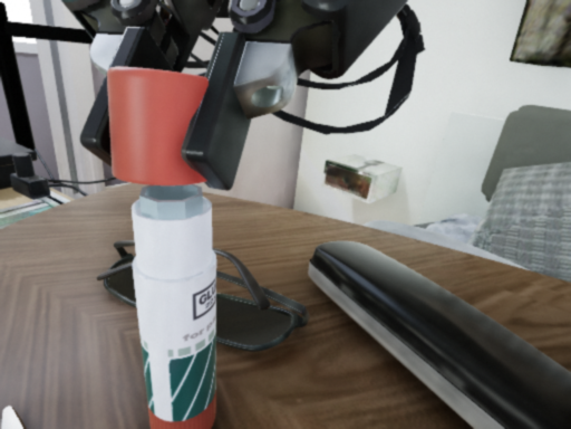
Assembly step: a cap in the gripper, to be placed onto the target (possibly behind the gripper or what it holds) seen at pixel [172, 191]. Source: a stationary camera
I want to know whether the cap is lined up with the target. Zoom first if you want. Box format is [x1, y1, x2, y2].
[70, 40, 280, 250]
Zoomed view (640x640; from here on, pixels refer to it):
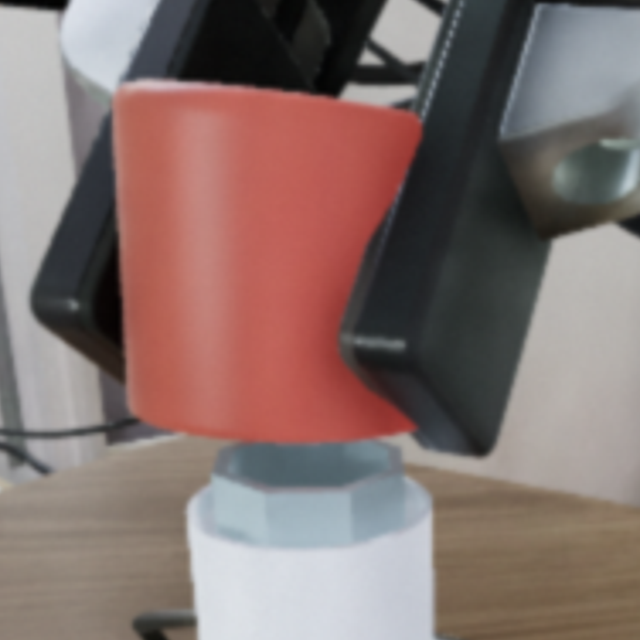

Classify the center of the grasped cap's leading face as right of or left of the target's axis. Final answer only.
Left

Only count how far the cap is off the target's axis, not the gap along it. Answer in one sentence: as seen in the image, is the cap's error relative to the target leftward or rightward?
Its error is leftward.

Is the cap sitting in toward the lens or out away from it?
in

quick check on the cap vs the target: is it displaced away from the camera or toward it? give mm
toward the camera, 4 mm

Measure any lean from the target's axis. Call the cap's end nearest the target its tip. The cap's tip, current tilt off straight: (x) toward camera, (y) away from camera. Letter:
x
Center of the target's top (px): (310, 459)
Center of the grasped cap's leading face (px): (289, 410)
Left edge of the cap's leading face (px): (129, 406)
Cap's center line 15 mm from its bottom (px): (286, 242)
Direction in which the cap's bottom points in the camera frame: [-0.09, 0.95, 0.30]
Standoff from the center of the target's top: 6 mm
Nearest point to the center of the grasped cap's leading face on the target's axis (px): (307, 396)
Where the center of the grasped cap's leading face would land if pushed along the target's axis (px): (293, 475)
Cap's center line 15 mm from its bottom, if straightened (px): (278, 243)
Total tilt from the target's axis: 6°
